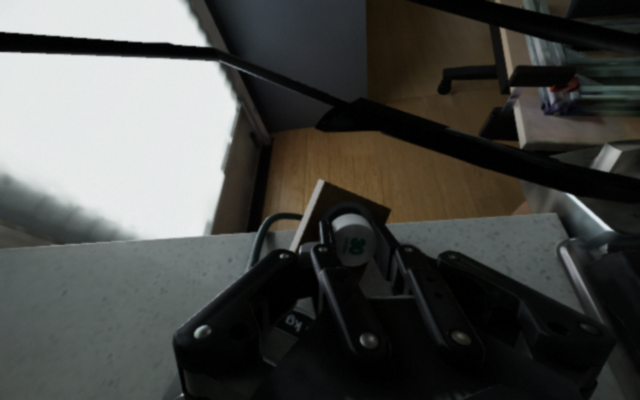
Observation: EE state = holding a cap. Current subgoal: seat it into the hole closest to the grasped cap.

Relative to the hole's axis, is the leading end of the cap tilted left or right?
Right
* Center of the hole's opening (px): (347, 230)
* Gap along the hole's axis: 4.6 mm
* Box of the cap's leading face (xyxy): [327, 213, 371, 254]
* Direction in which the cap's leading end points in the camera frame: [-0.04, -0.32, 0.95]
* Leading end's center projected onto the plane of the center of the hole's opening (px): (347, 232)
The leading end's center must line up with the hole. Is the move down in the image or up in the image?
Up
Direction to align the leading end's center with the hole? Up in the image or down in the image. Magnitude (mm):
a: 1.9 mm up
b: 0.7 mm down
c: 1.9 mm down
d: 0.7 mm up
a
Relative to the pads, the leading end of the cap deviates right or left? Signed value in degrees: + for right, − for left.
1
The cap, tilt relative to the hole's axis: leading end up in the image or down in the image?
Up
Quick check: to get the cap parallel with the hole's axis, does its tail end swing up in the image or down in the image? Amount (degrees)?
10° up
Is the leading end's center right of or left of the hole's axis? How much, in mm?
0.4 mm right
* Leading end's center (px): (349, 234)
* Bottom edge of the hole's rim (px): (346, 252)
